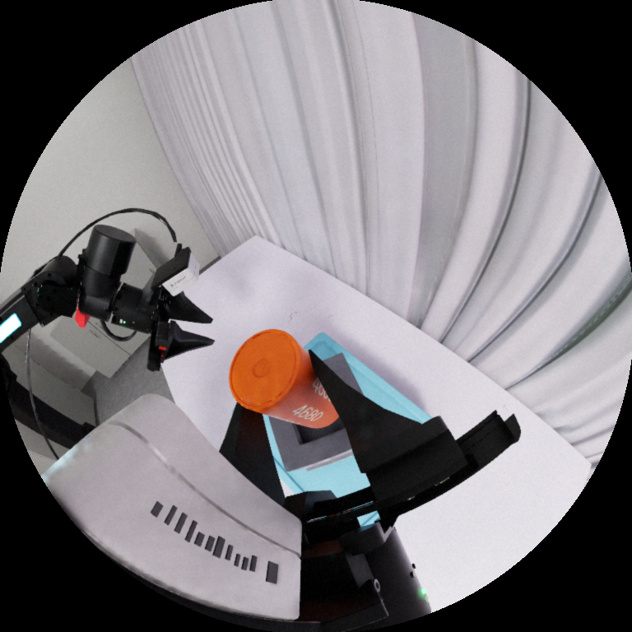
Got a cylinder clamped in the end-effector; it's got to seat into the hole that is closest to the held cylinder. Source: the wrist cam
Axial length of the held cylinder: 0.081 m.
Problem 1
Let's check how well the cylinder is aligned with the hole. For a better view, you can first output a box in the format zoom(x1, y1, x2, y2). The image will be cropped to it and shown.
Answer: zoom(200, 290, 400, 490)
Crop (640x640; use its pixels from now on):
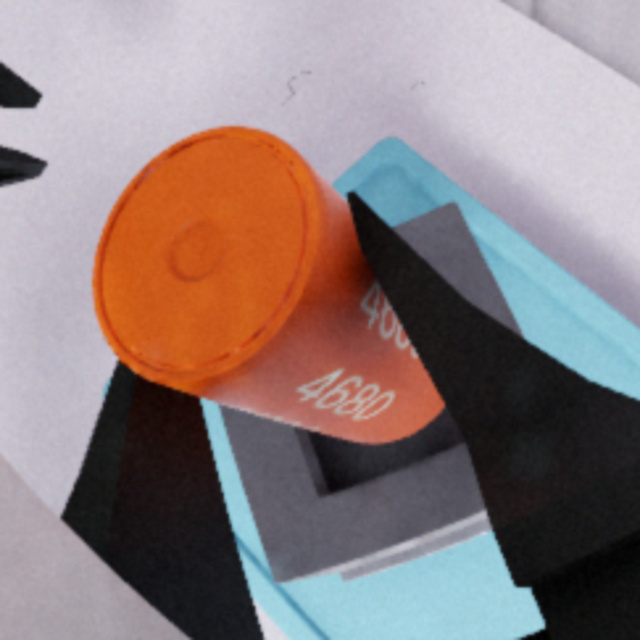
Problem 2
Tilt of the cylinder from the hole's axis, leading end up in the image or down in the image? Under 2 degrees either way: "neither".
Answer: neither
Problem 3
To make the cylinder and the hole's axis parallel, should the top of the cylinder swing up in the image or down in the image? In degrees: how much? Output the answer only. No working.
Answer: up, 1 degree
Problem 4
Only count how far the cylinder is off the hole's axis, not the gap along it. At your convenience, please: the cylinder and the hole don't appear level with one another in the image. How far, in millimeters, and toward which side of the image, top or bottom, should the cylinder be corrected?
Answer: Toward the bottom, 4 mm
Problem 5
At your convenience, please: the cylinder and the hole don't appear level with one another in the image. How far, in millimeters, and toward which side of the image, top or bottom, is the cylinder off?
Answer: Toward the top, 4 mm
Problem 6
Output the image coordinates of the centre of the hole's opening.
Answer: (371, 387)
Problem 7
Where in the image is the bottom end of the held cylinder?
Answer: (377, 356)
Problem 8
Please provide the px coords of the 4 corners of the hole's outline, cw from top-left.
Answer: (265, 340), (420, 278), (489, 432), (318, 498)
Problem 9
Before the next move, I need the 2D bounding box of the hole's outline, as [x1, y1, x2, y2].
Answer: [265, 278, 489, 498]
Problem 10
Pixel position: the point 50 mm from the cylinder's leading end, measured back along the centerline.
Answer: (283, 302)
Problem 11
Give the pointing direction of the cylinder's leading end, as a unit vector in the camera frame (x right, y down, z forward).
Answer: [0.38, 0.54, 0.76]
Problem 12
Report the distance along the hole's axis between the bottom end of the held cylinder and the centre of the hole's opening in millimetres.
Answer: Unclear from this far: about 11 to 33 mm. A closer look would help.
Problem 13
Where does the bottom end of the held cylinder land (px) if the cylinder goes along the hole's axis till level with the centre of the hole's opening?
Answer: (389, 372)
